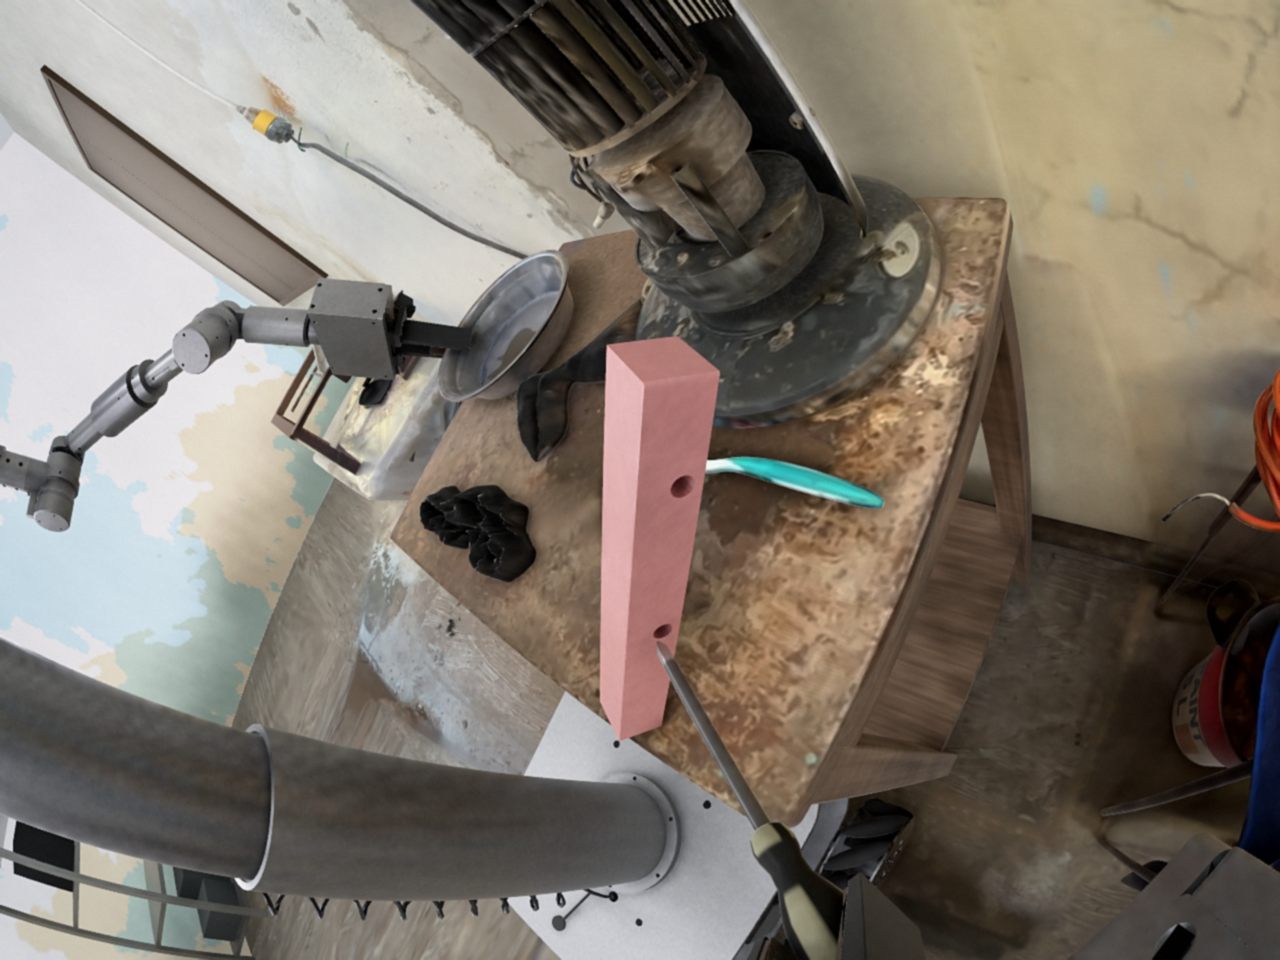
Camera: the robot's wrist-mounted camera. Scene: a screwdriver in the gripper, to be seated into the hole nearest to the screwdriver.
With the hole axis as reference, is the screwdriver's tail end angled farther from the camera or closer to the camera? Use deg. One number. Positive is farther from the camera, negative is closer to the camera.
-13
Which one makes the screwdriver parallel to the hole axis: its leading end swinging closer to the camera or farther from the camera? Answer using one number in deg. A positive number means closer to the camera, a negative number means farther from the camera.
13
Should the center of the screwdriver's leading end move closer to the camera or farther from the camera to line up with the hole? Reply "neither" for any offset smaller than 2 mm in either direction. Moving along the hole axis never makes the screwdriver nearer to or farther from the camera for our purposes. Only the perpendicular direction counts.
Farther
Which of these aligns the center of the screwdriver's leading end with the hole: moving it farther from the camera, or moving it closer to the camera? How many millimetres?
5 mm farther
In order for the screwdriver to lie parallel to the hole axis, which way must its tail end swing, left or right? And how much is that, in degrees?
1° right
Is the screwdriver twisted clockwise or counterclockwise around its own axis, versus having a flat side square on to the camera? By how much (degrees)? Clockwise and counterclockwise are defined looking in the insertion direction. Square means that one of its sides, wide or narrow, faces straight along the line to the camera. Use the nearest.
Unclear from this view: somewhere between 52° clockwise and 17° clockwise. I'd look again from closer, or from another side.
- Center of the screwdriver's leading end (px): (657,641)
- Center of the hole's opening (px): (662,631)
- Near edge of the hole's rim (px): (660,626)
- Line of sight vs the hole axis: 59°
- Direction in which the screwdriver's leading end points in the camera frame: [-0.32, -0.42, 0.85]
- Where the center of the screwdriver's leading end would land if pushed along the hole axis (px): (650,630)
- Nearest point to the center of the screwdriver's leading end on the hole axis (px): (669,642)
